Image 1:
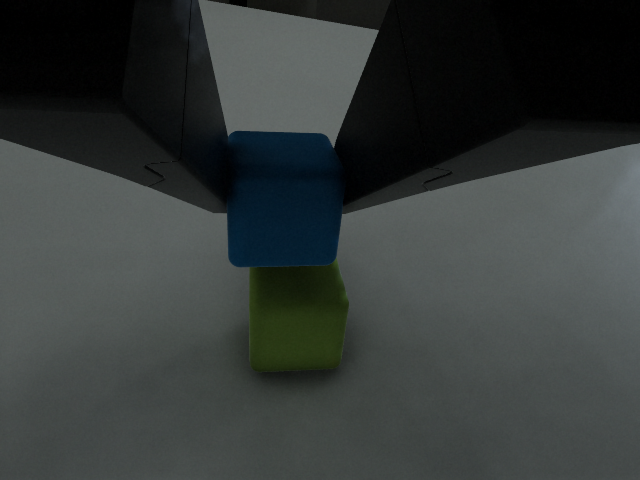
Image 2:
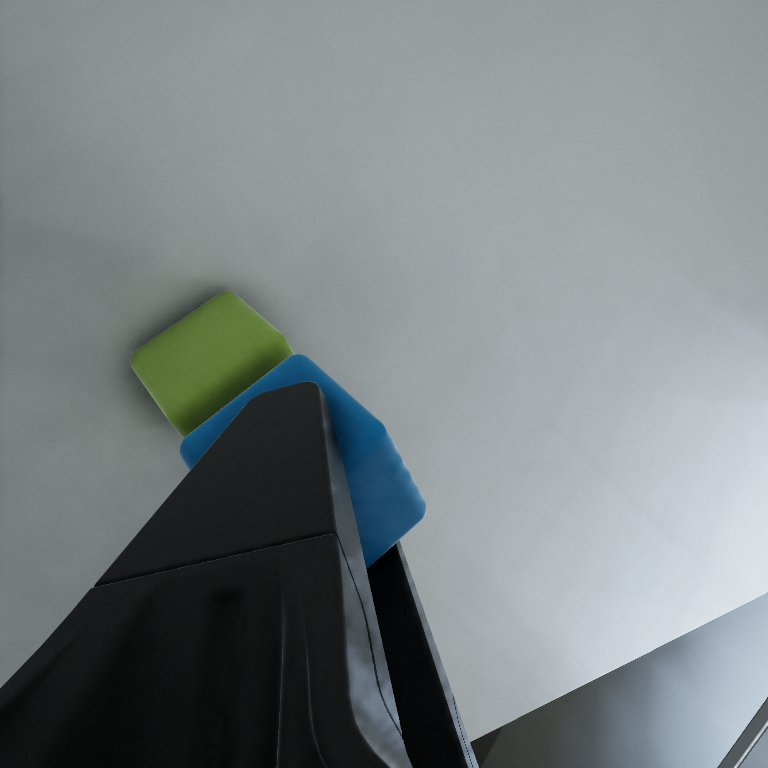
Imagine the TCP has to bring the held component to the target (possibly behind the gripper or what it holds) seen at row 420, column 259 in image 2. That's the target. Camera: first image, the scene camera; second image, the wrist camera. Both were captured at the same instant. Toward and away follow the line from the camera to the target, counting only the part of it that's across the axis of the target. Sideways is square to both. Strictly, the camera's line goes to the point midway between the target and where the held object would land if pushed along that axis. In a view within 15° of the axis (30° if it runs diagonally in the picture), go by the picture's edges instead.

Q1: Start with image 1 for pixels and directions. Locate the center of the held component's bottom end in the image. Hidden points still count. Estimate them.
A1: [279, 242]
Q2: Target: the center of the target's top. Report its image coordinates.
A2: [297, 273]
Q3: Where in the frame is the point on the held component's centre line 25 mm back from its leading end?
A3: [283, 153]
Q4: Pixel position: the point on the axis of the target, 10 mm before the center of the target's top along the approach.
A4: [299, 243]
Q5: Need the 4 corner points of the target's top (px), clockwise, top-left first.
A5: [251, 249], [334, 249], [349, 300], [251, 303]
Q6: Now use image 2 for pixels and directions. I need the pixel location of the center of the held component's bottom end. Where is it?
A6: [269, 436]
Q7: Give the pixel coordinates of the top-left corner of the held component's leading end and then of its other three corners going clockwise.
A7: [170, 441], [295, 344], [350, 433], [246, 519]
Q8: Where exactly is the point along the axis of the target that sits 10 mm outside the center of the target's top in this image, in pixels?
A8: [283, 447]
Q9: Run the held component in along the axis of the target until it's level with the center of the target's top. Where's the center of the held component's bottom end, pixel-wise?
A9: [242, 406]
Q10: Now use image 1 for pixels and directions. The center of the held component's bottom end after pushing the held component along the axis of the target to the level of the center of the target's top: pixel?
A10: [278, 276]
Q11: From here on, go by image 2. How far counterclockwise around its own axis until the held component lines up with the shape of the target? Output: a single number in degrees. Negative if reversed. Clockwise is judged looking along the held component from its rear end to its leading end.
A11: -2
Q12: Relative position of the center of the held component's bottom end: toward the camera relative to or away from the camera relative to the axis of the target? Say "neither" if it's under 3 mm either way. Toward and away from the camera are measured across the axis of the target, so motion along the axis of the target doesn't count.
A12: Toward
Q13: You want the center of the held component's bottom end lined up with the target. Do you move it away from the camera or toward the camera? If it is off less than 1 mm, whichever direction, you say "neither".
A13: Away
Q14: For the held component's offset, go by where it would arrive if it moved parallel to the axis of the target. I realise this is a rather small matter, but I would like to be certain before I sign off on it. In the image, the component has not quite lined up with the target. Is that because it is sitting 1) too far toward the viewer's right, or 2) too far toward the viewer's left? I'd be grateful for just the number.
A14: 2
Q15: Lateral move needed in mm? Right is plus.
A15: 0.6 mm
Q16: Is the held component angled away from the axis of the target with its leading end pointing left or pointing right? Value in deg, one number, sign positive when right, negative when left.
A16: 0
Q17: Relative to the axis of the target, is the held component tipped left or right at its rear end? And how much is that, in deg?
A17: 0°
